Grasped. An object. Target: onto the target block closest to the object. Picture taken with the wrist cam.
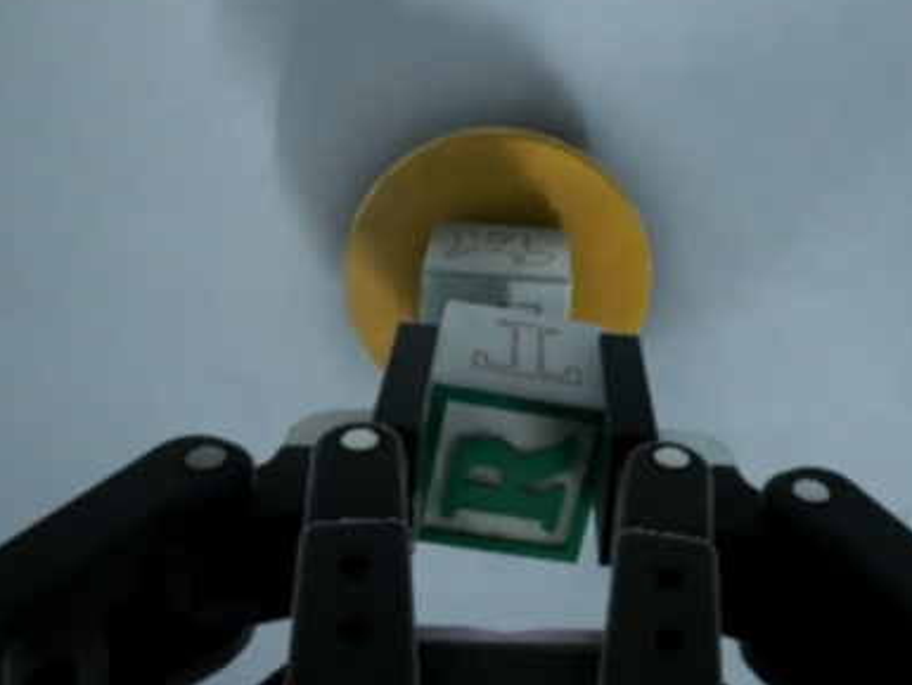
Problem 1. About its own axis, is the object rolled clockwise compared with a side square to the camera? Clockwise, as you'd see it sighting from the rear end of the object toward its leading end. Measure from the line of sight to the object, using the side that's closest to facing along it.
Yes
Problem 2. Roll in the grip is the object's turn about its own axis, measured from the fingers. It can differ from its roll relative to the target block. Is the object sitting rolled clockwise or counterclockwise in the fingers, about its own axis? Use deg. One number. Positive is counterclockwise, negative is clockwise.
-7
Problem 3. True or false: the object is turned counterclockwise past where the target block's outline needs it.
False
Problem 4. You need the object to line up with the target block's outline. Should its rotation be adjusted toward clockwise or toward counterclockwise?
It should be adjusted toward counterclockwise.
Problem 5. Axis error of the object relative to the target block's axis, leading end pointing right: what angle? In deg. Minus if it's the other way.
0
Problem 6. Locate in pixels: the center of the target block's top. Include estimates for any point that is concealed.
x=492, y=344
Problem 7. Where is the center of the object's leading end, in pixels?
x=512, y=381
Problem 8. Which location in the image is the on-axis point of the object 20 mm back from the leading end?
x=509, y=441
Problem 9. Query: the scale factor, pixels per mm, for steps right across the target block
4.9
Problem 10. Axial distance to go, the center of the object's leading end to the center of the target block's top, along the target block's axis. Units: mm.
14.5 mm
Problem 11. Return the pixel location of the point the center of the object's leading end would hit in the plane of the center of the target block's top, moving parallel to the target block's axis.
x=514, y=347
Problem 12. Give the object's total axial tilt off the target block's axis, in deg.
2
